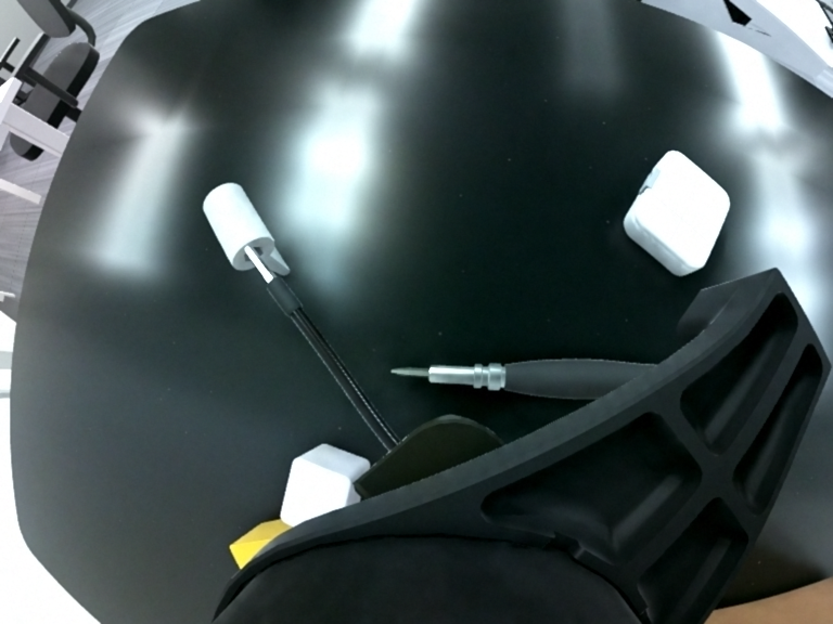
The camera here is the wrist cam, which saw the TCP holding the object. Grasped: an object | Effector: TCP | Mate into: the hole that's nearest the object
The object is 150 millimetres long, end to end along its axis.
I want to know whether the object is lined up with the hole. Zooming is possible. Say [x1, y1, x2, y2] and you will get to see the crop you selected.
[190, 200, 310, 320]
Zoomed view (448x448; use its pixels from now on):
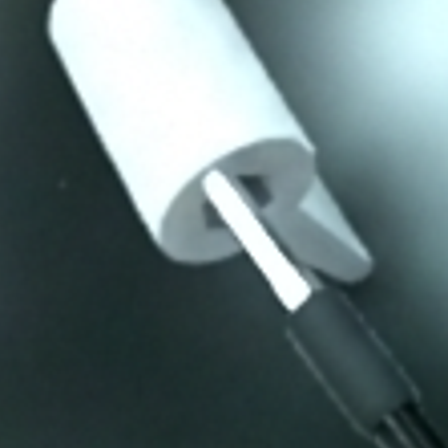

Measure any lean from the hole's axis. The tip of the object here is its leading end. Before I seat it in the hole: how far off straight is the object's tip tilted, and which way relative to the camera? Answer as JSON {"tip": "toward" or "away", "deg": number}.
{"tip": "away", "deg": 2}

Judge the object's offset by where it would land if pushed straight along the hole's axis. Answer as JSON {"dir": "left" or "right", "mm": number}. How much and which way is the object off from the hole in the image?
{"dir": "left", "mm": 1.0}

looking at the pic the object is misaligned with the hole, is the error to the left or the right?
to the left

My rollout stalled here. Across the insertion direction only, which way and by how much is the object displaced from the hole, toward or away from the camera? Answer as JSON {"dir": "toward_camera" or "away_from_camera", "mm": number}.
{"dir": "toward_camera", "mm": 7.7}

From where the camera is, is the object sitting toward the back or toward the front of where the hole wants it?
front

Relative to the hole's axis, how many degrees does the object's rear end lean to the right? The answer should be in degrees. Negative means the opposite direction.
4

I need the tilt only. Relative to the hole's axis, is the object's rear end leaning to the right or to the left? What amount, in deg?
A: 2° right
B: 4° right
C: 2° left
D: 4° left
B

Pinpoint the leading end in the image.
(214, 178)

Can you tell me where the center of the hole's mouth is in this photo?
(238, 202)

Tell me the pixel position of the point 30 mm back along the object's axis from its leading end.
(359, 380)

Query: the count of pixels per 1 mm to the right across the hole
8.8

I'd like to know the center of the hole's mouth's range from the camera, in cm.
16.6 cm

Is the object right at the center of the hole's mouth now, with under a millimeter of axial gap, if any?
Yes

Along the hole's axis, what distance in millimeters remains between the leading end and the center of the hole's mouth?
0.5 mm

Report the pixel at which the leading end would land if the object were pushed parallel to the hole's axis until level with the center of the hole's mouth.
(213, 175)

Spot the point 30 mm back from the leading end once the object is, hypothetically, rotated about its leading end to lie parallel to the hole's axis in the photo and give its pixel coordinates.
(344, 396)

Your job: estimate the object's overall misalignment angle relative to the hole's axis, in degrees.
5°
